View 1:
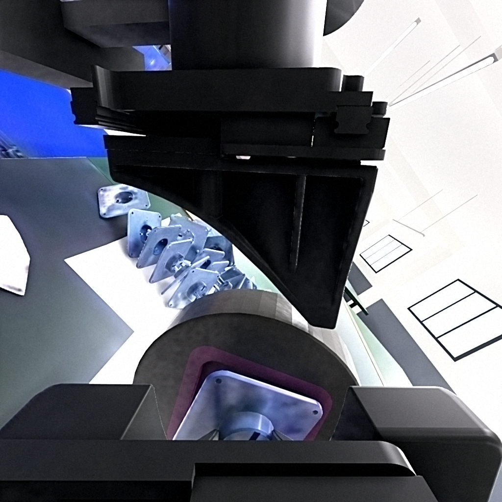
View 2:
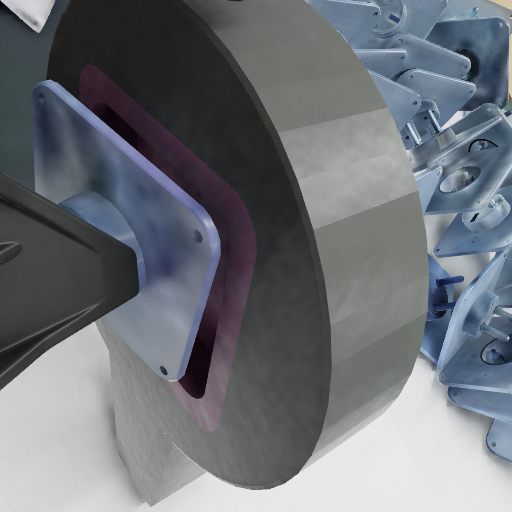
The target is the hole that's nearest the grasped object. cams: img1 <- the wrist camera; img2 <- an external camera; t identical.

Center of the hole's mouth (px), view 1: (243, 420)
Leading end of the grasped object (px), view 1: (245, 425)
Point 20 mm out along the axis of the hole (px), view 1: (236, 455)
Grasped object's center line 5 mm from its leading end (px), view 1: (245, 434)
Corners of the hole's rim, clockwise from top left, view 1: (203, 356), (319, 399), (278, 478), (177, 439)
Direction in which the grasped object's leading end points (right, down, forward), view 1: [-0.03, -0.36, 0.93]
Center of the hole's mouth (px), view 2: (147, 253)
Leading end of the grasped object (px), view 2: (117, 239)
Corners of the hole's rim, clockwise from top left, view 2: (91, 89), (236, 226), (201, 411), (93, 270)
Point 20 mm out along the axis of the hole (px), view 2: (80, 276)
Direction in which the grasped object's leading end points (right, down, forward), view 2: [0.65, -0.43, 0.62]
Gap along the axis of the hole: 9.8 mm
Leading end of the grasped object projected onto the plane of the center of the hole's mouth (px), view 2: (149, 229)
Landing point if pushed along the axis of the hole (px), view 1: (248, 410)
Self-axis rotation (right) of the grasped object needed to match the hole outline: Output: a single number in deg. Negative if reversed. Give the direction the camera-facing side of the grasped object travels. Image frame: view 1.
-8
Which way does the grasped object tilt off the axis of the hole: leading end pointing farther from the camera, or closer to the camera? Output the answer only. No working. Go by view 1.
Closer
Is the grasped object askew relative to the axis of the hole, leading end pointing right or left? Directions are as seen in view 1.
Left
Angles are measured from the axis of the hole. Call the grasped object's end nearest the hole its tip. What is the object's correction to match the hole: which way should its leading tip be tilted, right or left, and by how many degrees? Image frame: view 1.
Right, 10 degrees
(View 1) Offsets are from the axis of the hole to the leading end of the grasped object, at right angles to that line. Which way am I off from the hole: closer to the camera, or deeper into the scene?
Closer to the camera.
